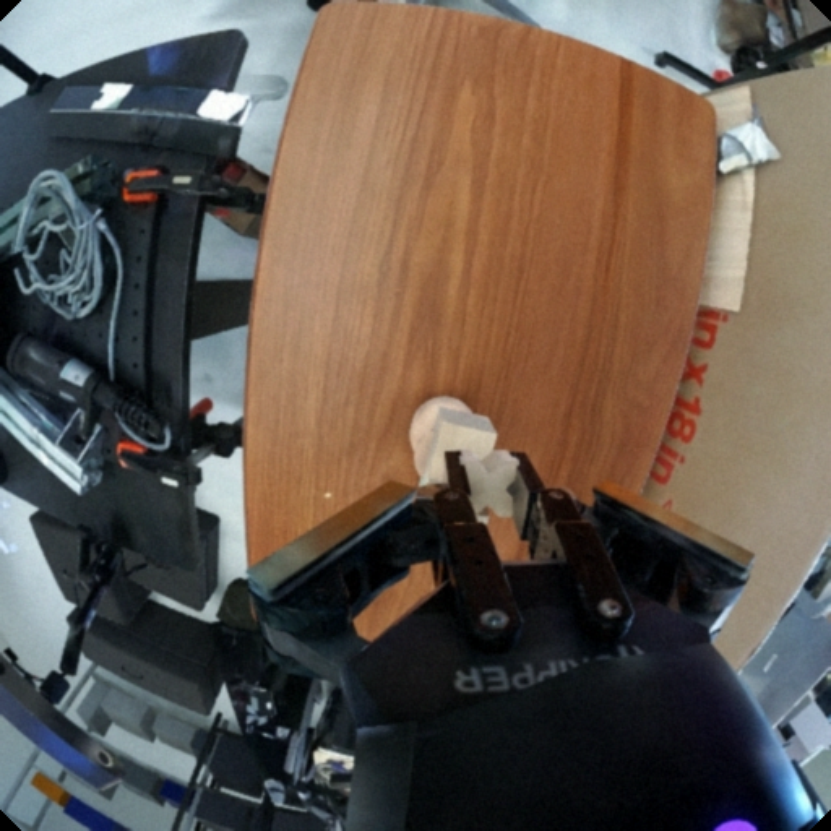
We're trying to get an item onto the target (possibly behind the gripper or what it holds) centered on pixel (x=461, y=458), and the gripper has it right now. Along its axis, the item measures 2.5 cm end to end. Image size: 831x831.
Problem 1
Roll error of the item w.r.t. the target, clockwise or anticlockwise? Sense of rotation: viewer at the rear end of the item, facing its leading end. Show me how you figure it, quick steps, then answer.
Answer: Across its leading end, its midline runs from (453, 474) to (505, 475)
Matched to the target, that would run from (454, 469) to (504, 480)
So it's rolled about 11° anticlockwise
Final answer: Anticlockwise
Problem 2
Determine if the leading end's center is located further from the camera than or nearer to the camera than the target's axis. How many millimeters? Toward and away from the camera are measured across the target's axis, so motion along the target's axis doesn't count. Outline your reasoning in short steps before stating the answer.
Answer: Leading end at (479, 474), target at (461, 458)
Gap along the axis ≈ 24.1 mm
Pushed straight on, it lands at (473, 453)
Its miss has a component of 1.8 px nearer to the camera
Scale that way ≈ 1.76 px/mm
Offset = 1.8 / 1.76 = 1.0 mm
Final answer: Nearer, 1.0 mm
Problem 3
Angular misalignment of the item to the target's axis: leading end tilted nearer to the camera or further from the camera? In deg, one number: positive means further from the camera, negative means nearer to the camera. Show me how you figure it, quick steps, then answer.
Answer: Leading end at (479, 474)
20 mm back along its center line: (486, 486)
If it were straight, that would be at (485, 496)
The difference has a component of 8.9 px nearer to the camera
At about 2.09 px/mm, that's 8.9 / 2.09 = 4.3 mm
Its rear end leans asin(4.3 / 20) = 12° that way, so its leading end points further from the camera
Final answer: 12
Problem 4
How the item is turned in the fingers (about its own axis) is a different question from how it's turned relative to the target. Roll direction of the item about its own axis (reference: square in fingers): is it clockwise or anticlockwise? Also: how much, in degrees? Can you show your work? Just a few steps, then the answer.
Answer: Across its leading end, its midline runs from (453, 474) to (505, 475)
Square in the fingers, that would run from (453, 474) to (505, 475)
So it's rolled about 0°
Final answer: 0°
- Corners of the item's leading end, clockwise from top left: (454, 448), (506, 449), (503, 500), (452, 499)
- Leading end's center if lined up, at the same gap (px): (466, 480)
